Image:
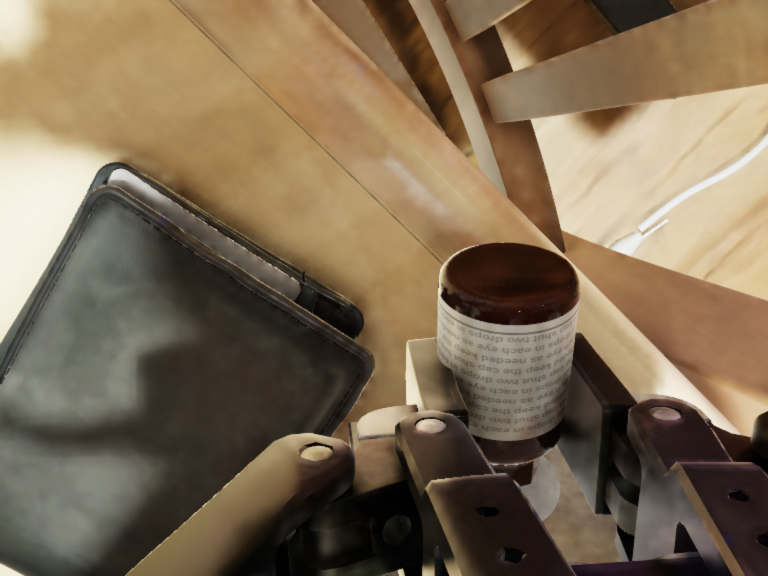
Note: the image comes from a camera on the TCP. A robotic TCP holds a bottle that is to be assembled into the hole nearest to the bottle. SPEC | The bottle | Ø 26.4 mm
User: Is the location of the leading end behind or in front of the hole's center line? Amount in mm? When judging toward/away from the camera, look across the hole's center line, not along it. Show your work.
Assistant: Leading end at (496,462), hole at (495,481)
Gap along the axis ≈ 9.4 mm
Pushed straight in, it lands at (494,492)
Its miss has a component of 11.0 px toward the viewer
Scale that way ≈ 3.35 px/mm
Offset = 11.0 / 3.35 = 3.3 mm
=> In front, 3.3 mm

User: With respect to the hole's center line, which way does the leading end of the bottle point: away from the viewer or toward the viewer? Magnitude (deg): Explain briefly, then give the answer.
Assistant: If it were straight, the bottle would be seen about 45° from end-on
It's seen about 48° from end-on
Its rear end leans 48 - 45 = 3° away from the viewer, so its leading end points toward the viewer
=> Toward, 3°

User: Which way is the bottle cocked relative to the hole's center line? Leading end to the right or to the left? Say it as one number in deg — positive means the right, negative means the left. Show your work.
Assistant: Leading end at (496,462)
30 mm back along its center line: (504,346)
If it were straight, that would be at (504,351)
The difference has a component of 0.8 px to the left
At about 5.18 px/mm, that's 0.8 / 5.18 = 0.2 mm
Its rear end leans asin(0.2 / 30) = 0° that way
=> 0

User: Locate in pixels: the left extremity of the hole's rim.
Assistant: (431,474)

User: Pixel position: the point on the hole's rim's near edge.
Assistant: (491,532)

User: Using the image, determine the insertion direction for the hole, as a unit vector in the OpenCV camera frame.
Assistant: [0.02, 0.84, 0.54]

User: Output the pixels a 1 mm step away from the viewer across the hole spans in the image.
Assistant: 3.3

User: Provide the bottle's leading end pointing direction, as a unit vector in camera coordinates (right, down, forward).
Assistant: [0.02, 0.87, 0.50]

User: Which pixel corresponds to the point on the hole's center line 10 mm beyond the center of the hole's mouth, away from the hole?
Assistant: (497,449)

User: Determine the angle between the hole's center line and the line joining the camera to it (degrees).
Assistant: 44°

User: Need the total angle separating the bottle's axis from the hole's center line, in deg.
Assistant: 3°
